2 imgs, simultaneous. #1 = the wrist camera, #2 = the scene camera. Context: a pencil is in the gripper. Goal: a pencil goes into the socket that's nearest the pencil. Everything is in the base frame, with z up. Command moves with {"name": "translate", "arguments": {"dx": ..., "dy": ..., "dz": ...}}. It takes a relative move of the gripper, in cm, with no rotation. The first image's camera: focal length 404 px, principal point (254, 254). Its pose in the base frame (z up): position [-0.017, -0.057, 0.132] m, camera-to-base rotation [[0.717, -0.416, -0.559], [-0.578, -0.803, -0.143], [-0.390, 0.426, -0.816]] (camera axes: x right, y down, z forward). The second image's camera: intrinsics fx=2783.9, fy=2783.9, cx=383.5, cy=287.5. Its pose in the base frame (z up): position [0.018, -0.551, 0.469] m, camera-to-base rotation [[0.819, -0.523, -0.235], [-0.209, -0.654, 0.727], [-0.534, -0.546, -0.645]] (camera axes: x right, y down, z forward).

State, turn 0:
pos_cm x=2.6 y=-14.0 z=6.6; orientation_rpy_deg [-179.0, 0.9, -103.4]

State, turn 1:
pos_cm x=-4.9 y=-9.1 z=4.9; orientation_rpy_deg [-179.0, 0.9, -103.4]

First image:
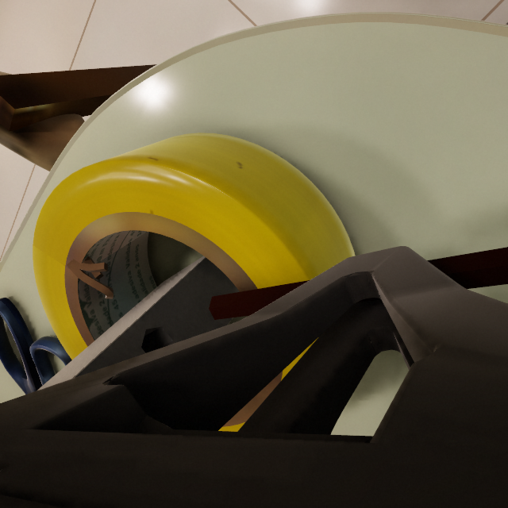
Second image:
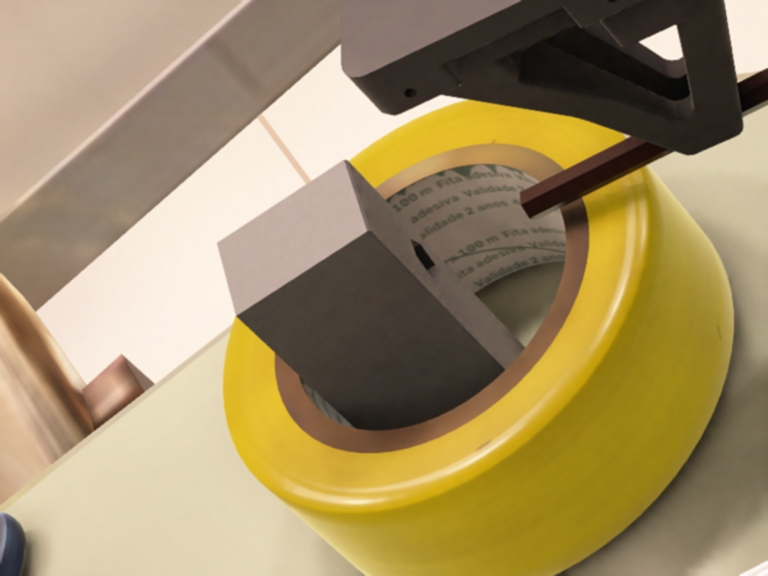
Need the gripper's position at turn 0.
x=2.6 y=-14.0 z=6.6

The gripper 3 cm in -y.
{"name": "translate", "arguments": {"dx": 0.0, "dy": -3.0, "dz": 0.0}}
